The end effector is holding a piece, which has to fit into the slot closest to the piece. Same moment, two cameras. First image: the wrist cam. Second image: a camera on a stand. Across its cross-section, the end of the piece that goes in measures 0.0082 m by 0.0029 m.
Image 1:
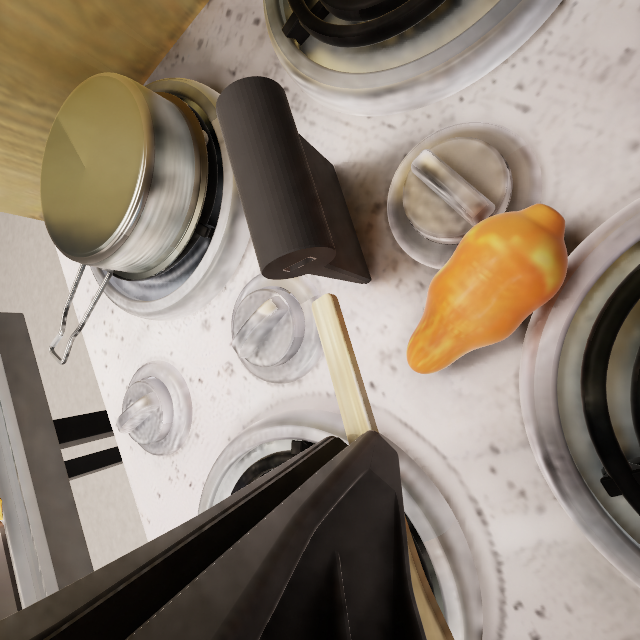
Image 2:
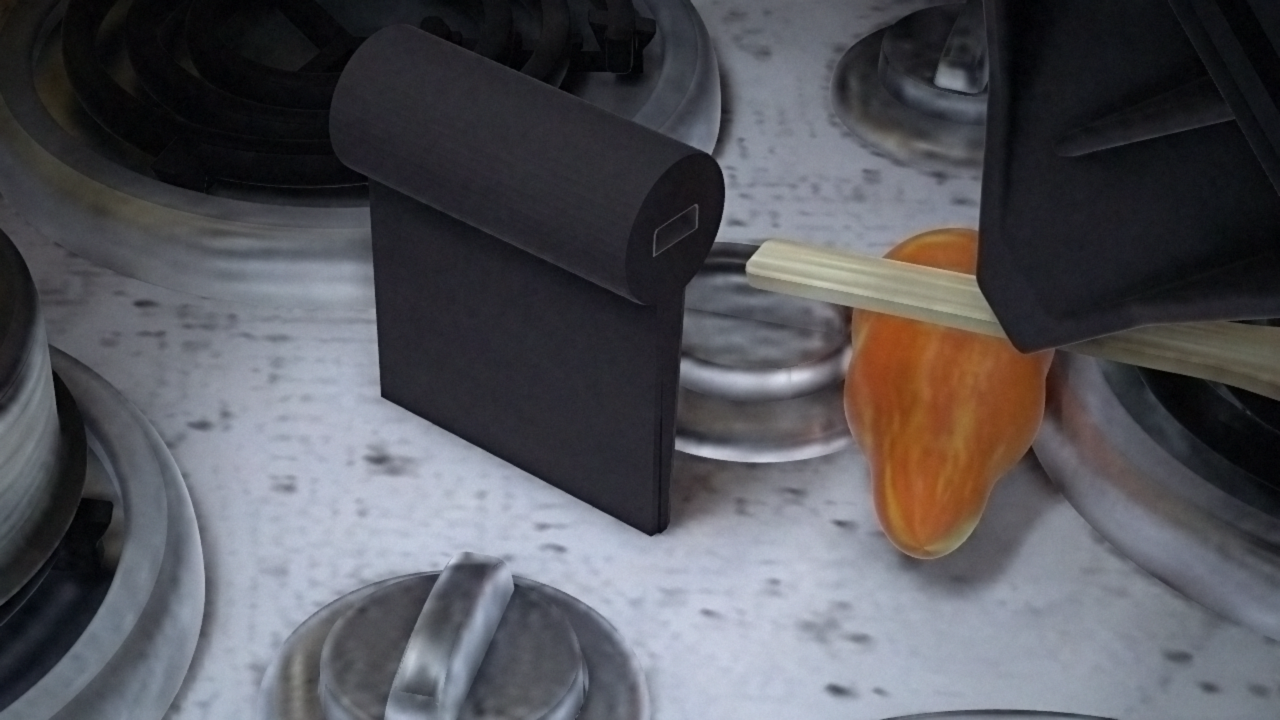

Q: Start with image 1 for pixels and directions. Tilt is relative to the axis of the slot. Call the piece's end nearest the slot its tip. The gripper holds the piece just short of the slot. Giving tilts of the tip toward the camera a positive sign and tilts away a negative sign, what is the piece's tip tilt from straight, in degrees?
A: -12°
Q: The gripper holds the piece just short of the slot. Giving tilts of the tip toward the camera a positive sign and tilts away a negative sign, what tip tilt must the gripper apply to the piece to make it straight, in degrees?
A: +12°
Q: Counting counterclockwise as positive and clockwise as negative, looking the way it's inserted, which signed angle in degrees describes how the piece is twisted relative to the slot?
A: 10°
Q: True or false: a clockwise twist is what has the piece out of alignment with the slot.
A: False
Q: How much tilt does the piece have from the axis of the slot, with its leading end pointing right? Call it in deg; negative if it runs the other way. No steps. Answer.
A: 1
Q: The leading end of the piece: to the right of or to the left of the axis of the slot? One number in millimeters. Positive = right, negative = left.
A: 3.6
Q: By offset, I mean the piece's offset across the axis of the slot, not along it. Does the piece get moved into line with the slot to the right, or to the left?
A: left
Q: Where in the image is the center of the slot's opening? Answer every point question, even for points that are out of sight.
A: (299, 264)
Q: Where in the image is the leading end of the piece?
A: (322, 298)
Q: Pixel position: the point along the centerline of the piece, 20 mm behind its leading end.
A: (341, 363)
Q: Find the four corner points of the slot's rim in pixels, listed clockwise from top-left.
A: (283, 269), (308, 256), (315, 259), (290, 271)
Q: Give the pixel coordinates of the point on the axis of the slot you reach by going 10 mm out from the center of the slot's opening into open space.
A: (308, 296)
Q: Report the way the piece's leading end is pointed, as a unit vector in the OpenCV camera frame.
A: [-0.25, -0.89, 0.38]
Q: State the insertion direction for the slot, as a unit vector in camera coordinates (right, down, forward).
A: [-0.28, -0.94, 0.18]
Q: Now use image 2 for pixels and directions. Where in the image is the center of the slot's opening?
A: (675, 229)
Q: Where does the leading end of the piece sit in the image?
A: (757, 260)
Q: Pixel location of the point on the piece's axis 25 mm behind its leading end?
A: (915, 290)
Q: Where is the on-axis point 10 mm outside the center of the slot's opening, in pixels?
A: (733, 255)
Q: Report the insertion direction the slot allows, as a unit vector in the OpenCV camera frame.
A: [-0.78, -0.38, 0.50]
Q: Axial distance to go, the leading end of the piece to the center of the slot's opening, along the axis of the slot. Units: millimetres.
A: 11.9 mm
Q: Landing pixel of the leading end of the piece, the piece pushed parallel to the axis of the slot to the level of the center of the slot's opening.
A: (689, 229)
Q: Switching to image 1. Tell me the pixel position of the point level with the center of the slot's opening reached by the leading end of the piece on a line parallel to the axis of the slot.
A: (310, 260)
